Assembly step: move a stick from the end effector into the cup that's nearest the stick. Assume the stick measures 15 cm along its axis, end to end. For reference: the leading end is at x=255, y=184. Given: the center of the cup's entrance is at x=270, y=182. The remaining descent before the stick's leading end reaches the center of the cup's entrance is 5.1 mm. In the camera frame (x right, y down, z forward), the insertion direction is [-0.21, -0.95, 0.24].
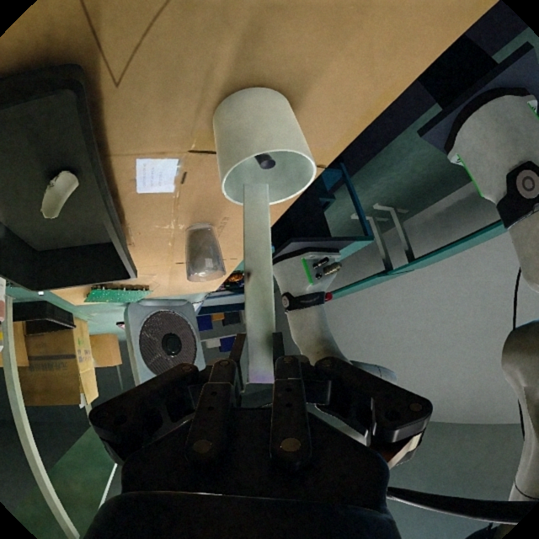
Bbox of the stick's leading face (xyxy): [242, 182, 268, 186]
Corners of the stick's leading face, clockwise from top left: x=242, y=183, x=268, y=182, x=268, y=185, x=243, y=186
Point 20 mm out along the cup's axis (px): x=275, y=201
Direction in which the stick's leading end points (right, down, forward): [-0.04, -0.97, 0.24]
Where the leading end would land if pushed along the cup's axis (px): x=254, y=179
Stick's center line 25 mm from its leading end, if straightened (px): x=261, y=210
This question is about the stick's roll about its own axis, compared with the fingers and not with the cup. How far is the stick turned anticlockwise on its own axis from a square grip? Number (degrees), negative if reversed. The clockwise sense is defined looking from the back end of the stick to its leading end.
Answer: -0.5
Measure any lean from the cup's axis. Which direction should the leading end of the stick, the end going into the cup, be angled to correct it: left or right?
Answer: left
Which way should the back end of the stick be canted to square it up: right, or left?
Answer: It should be canted right.
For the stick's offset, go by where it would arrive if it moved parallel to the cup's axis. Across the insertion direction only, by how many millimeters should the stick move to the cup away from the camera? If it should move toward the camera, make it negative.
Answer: +9.5 mm
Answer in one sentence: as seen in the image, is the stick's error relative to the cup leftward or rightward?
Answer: Its error is leftward.
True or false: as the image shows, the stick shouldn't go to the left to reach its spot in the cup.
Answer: True
